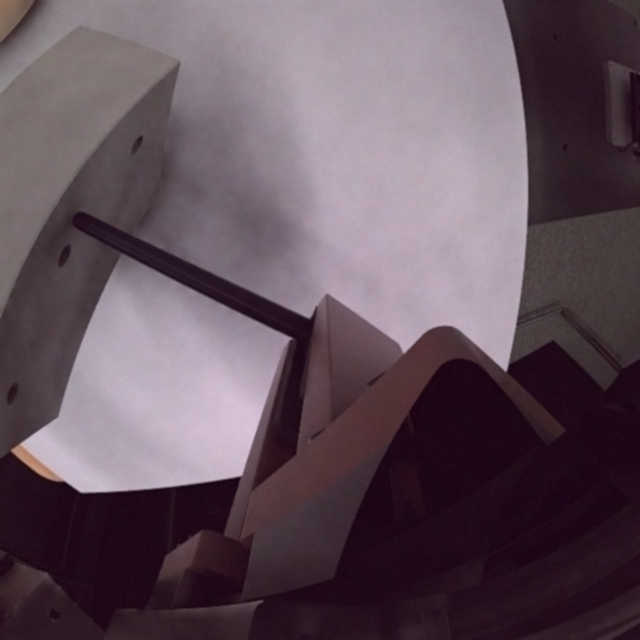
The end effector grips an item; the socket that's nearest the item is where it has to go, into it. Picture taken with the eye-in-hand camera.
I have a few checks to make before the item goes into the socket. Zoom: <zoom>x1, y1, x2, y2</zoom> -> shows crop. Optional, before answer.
<zoom>0, 80, 200, 280</zoom>
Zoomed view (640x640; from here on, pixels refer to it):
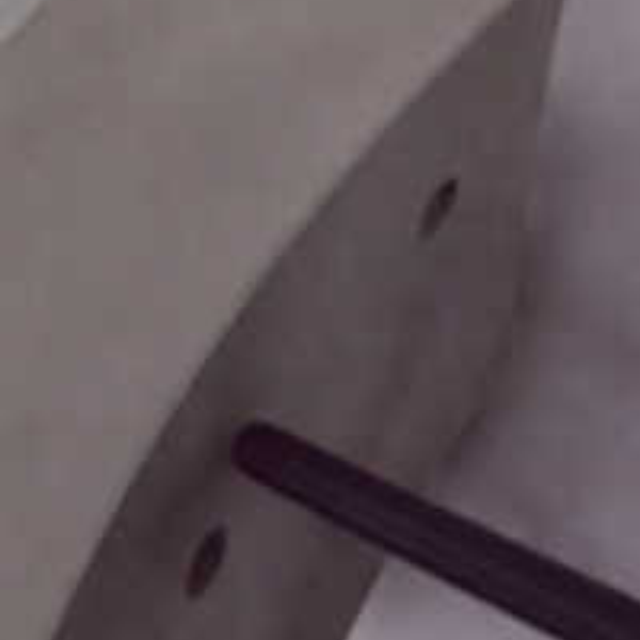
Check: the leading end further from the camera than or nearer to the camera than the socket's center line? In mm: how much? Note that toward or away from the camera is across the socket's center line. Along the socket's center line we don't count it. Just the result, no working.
Nearer, 6.2 mm
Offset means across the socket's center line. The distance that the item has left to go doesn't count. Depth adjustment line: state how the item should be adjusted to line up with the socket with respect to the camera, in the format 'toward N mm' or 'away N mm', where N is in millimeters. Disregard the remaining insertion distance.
away 6.2 mm
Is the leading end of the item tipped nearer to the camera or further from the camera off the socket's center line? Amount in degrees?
Nearer, 4 deg
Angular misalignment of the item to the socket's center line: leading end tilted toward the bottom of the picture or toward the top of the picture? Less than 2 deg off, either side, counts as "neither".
neither
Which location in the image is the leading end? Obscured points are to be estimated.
[236, 438]
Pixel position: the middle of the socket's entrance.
[207, 562]
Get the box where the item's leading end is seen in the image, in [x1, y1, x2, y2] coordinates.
[221, 412, 251, 464]
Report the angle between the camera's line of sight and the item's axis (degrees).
69 deg
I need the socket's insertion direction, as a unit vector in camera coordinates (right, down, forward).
[-0.82, -0.40, -0.42]
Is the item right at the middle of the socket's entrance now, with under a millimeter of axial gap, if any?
Yes
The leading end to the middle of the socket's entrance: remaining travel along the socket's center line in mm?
0.3 mm
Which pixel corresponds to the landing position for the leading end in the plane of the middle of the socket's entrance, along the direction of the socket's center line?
[233, 437]
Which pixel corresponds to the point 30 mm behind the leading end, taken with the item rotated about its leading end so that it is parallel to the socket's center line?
[584, 609]
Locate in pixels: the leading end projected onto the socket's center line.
[210, 564]
